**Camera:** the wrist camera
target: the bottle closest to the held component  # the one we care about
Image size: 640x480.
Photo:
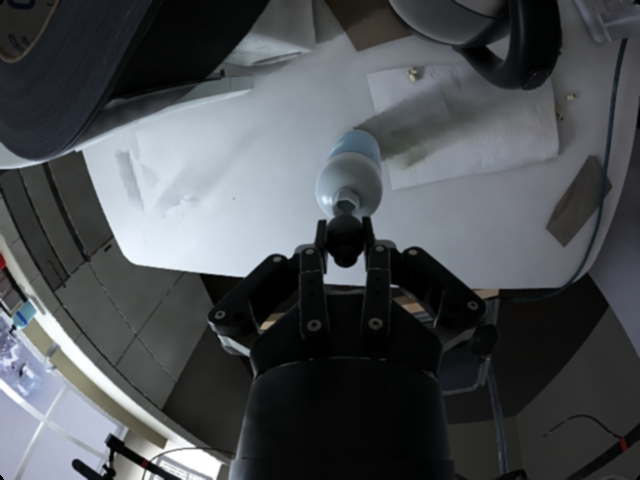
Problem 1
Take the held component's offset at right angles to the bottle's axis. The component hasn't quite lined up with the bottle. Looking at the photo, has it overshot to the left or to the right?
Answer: It has overshot to the right.
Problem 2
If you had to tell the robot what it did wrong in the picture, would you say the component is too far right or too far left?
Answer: I'd say it's too far right.
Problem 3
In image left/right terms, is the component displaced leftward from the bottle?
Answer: No
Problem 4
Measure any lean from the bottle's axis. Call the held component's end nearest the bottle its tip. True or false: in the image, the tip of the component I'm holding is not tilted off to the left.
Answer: False
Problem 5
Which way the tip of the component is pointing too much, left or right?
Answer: It points too much to the left.
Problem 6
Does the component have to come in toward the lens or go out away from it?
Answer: in
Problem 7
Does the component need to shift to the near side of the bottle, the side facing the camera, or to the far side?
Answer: near
